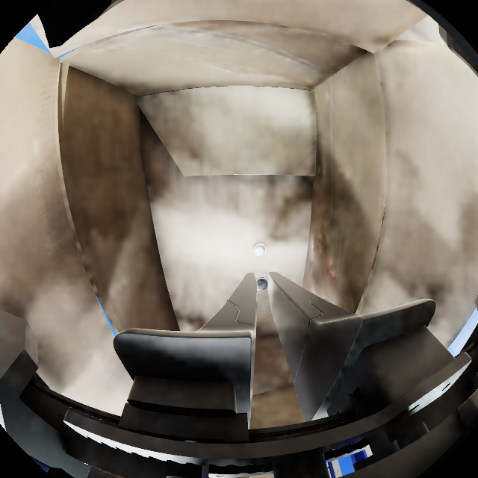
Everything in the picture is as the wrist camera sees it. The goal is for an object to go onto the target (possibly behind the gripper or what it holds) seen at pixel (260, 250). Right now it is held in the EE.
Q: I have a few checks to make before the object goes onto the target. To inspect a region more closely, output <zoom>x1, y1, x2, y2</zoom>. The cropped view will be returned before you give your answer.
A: <zoom>200, 210, 300, 310</zoom>
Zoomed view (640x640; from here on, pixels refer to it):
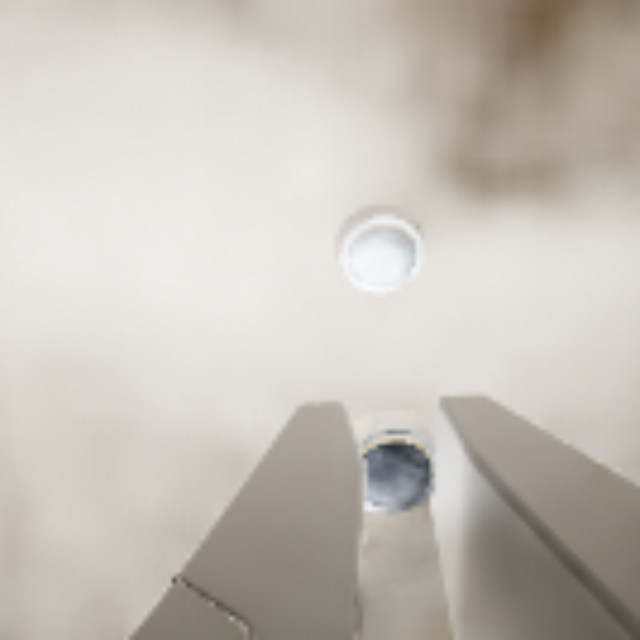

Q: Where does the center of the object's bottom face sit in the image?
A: (388, 453)

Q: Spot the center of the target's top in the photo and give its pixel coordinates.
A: (383, 258)

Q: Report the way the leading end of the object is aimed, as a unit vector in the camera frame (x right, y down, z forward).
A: [-0.03, -0.33, 0.94]

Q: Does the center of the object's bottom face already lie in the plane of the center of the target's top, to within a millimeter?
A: no

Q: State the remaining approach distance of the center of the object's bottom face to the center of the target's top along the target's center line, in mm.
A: 24.6 mm

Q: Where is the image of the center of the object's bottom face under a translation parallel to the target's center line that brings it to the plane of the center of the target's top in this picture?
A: (354, 310)

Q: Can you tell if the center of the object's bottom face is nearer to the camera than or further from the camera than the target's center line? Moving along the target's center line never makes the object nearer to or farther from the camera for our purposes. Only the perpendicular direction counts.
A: further

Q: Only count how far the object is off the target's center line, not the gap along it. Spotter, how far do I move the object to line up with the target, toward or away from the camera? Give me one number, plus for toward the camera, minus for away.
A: +4.7 mm

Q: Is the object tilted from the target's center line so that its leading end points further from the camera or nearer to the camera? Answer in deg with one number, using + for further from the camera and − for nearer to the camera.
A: 5
